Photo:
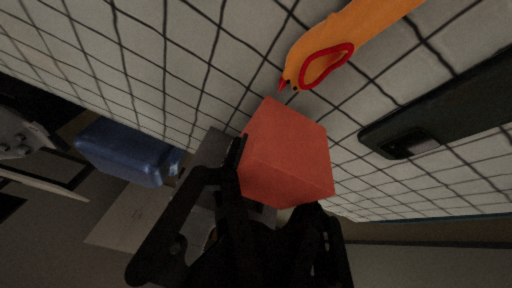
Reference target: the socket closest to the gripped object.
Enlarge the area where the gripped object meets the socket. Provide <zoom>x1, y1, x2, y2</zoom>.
<zoom>200, 90, 370, 260</zoom>
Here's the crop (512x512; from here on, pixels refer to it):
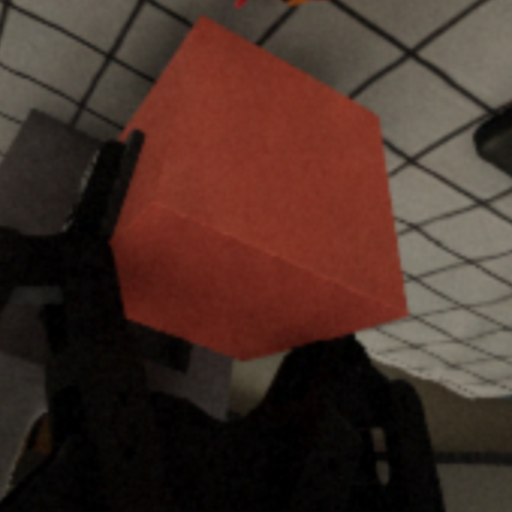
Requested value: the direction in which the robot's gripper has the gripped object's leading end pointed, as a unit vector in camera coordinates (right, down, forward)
[-0.44, 0.50, 0.75]
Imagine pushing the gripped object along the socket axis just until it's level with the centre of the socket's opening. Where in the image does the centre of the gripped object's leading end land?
[127, 280]
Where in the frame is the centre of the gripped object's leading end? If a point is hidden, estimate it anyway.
[176, 240]
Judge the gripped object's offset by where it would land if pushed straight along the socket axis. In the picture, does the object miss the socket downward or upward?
It misses downward in the picture.
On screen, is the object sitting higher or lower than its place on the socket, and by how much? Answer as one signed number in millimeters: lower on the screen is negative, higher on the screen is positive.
-5.0 mm
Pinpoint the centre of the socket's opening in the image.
[136, 271]
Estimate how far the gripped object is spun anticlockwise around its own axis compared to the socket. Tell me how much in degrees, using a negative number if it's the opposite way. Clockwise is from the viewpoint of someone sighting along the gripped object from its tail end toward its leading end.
1.1
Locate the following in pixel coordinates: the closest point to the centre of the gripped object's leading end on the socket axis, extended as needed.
[186, 230]
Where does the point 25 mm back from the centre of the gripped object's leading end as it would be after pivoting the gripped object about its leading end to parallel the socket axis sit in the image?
[209, 214]
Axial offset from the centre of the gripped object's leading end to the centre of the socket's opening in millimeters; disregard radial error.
Unclear at this size: roughly 47 to 70 mm. A closer look would help.
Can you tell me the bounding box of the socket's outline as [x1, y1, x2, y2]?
[36, 180, 211, 374]
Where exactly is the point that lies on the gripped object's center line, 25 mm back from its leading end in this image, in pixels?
[209, 213]
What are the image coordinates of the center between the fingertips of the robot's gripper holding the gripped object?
[225, 194]
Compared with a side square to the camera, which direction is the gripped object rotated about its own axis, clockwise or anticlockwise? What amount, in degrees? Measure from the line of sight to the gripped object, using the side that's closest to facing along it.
33.8° anticlockwise
